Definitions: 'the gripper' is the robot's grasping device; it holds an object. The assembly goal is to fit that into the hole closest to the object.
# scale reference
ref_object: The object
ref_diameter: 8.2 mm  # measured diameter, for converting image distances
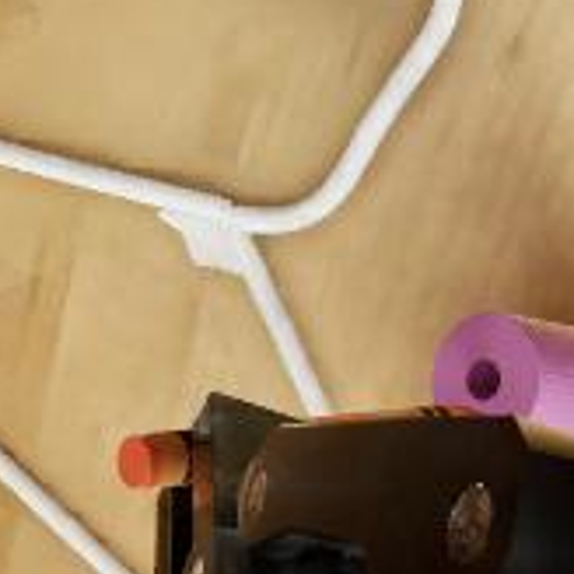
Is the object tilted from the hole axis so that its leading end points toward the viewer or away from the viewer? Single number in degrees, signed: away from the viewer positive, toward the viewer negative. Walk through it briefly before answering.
Leading end at (484, 420)
50 mm back along its center line: (318, 440)
If it were straight, that would be at (308, 406)
The difference has a component of 12.1 px toward the viewer
At about 4.05 px/mm, that's 12.1 / 4.05 = 3.0 mm
Its back end leans asin(3.0 / 50) = 3° that way, so its leading end points away from the viewer
Answer: 3
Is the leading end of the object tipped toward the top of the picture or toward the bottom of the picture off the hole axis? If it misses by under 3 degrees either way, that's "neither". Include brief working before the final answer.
Leading end at (484, 420)
50 mm back along its center line: (318, 440)
If it were straight, that would be at (308, 406)
The difference has a component of 32.5 px toward the bottom of the picture
At about 5.83 px/mm, that's 32.5 / 5.83 = 5.6 mm
Its back end leans asin(5.6 / 50) = 6° that way, so its leading end points toward the top of the picture
Answer: Up
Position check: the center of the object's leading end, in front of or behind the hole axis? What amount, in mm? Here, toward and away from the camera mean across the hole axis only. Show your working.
Leading end at (484, 420), hole at (483, 380)
Gap along the axis ≈ 3.6 mm
Pushed straight in, it lands at (495, 421)
Its miss has a component of 16.1 px toward the viewer
Scale that way ≈ 3.83 px/mm
Offset = 16.1 / 3.83 = 4.2 mm
Answer: In front, 4.2 mm
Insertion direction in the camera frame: [0.68, 0.08, 0.73]
